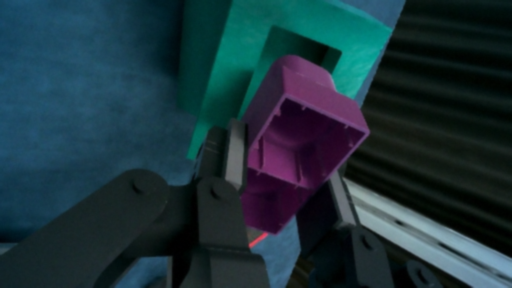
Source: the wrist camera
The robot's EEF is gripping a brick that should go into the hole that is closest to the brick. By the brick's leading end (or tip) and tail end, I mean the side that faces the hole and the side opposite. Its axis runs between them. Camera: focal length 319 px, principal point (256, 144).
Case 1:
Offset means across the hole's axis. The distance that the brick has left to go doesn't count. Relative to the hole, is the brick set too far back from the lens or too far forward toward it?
Too far back from the lens, 1.9 mm.

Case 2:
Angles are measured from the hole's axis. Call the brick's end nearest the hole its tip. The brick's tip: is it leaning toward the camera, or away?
toward

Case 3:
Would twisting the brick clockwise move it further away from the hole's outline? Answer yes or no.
Yes

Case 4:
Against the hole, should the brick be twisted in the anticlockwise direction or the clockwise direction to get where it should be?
anticlockwise

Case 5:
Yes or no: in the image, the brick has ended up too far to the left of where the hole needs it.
Yes
